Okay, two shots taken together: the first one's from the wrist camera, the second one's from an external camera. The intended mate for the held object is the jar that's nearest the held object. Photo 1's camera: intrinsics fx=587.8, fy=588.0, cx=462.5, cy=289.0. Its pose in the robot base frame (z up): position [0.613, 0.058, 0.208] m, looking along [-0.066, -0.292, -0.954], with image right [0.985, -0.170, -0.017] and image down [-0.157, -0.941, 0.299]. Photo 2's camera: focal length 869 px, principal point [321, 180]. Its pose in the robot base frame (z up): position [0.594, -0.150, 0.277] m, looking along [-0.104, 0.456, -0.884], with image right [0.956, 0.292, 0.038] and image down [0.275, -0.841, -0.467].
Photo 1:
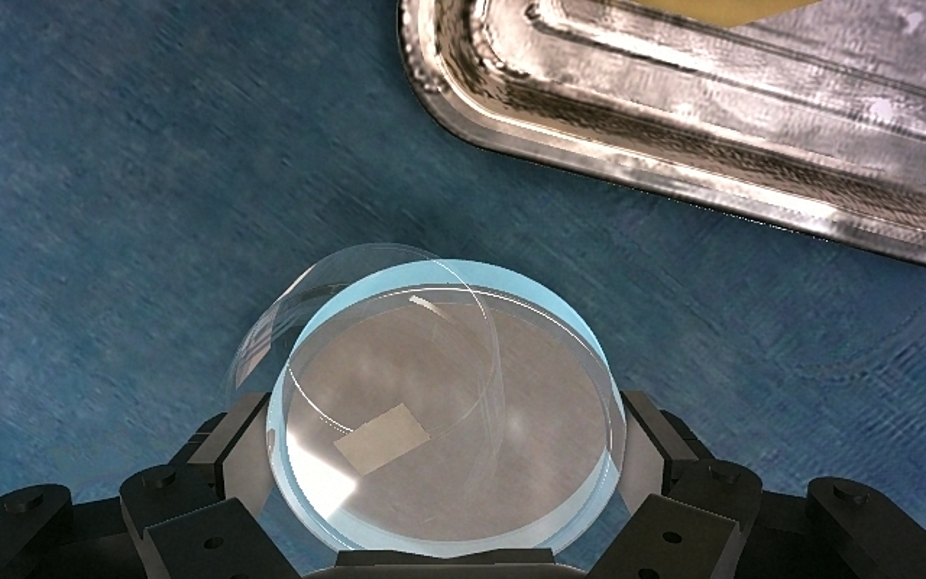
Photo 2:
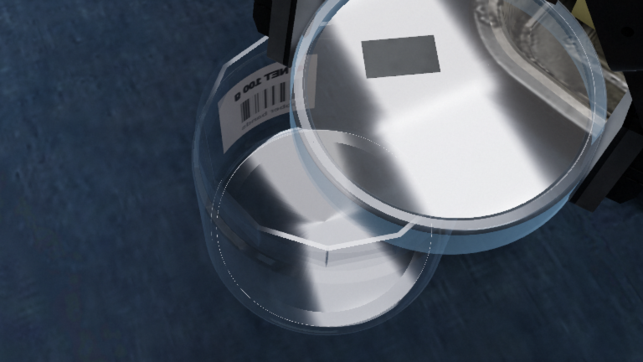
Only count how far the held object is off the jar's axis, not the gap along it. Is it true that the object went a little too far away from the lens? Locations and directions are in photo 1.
No

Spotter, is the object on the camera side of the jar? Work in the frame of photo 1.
Yes

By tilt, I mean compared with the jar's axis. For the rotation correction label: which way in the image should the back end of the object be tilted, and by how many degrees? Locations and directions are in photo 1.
Left, 2°

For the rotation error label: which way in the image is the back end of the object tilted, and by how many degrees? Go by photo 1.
Right, 2°

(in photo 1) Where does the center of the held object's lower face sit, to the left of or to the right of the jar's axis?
Right

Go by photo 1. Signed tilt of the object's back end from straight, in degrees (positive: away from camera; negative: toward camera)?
+4°

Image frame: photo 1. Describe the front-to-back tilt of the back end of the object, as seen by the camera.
Leaning away from the camera

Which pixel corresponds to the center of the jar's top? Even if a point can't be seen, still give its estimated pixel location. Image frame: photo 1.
[355, 442]

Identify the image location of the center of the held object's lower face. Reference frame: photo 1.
[447, 415]

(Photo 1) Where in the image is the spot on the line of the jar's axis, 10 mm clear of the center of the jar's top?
[347, 463]

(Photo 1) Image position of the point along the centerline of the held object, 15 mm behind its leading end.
[446, 453]

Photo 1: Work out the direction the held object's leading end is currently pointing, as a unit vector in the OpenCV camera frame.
[0.00, -0.38, 0.93]

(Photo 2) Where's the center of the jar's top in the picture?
[332, 126]

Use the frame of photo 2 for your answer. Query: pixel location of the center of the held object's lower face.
[440, 110]

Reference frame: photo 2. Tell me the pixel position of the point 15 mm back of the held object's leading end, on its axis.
[448, 83]

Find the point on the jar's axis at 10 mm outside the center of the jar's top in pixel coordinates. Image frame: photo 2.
[334, 107]

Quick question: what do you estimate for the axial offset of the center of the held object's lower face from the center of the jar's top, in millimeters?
9.0 mm

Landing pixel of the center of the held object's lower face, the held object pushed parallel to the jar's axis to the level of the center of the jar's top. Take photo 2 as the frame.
[435, 127]

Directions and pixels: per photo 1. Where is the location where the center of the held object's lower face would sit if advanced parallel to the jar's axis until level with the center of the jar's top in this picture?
[449, 398]
